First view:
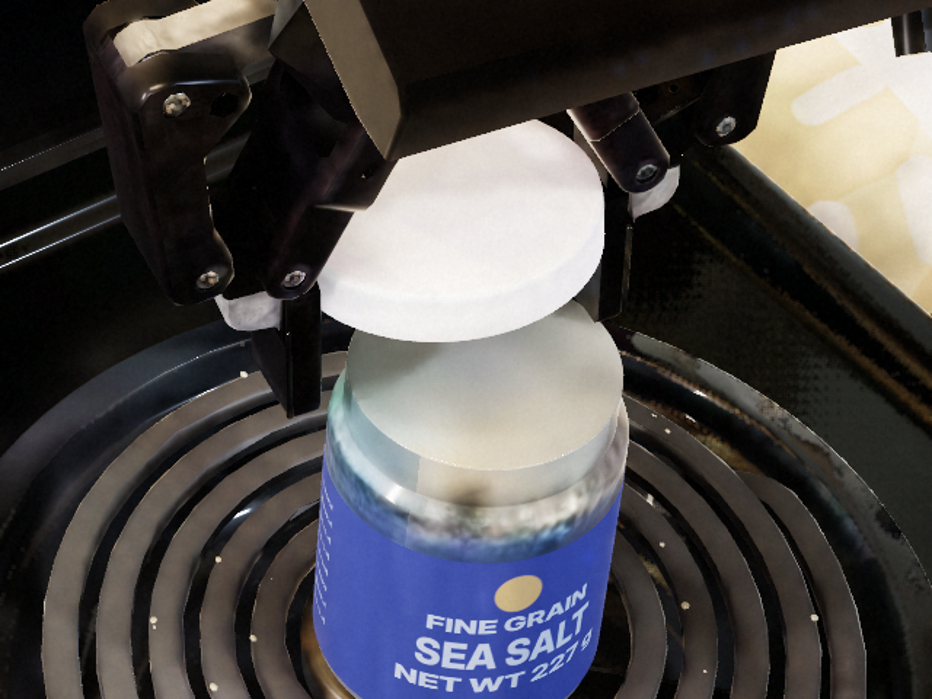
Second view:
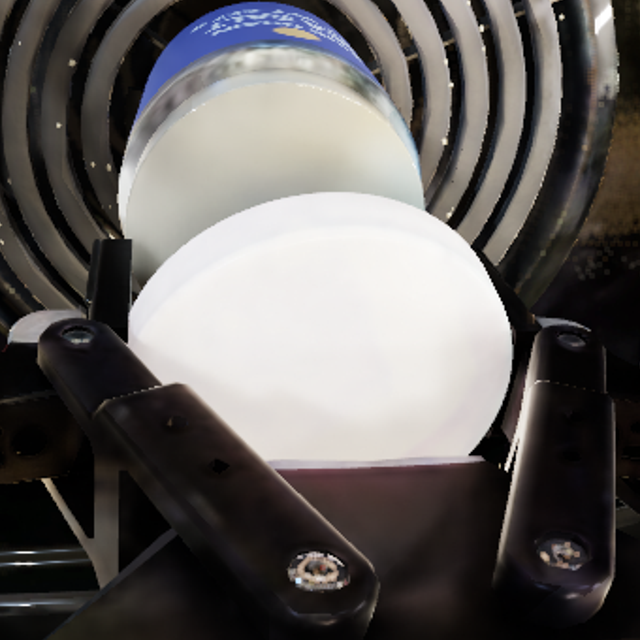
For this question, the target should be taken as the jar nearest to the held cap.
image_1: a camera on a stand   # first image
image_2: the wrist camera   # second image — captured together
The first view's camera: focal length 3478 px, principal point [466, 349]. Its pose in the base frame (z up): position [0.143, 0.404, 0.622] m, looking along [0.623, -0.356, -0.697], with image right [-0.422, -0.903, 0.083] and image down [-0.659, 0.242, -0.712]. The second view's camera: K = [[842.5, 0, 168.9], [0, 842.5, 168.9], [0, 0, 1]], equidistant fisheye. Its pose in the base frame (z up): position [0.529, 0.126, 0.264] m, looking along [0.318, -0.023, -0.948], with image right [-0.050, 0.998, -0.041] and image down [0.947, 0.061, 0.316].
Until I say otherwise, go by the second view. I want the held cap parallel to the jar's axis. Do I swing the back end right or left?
Left
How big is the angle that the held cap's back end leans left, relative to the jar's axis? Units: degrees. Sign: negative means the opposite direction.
-2
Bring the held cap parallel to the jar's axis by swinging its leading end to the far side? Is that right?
Yes
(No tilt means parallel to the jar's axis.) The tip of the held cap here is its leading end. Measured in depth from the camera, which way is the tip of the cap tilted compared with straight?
Toward the camera
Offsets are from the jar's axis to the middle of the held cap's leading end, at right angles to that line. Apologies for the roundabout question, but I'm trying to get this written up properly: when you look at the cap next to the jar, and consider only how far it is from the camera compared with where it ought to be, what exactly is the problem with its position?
It's too far from the camera
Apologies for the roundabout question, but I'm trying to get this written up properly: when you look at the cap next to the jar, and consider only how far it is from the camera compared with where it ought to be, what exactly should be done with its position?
Move it closer to the camera
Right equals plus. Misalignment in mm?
1 mm
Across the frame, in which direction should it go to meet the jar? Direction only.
left
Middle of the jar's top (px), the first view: [485, 366]
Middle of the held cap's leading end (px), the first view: [444, 240]
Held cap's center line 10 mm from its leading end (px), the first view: [442, 202]
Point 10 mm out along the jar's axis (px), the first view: [489, 332]
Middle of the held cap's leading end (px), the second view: [311, 361]
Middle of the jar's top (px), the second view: [276, 231]
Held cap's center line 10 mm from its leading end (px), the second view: [321, 399]
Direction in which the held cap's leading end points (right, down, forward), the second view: [-0.02, -0.43, 0.90]
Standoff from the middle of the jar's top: 26 mm
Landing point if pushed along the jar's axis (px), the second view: [297, 294]
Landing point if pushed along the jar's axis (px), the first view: [434, 330]
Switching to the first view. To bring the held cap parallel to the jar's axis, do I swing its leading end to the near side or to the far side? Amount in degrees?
Far side, 4°
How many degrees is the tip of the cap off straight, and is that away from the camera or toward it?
4°, toward the camera
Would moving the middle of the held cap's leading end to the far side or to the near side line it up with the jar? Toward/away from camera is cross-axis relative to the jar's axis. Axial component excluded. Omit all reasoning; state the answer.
Near side
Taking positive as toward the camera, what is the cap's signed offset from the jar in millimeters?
-9 mm
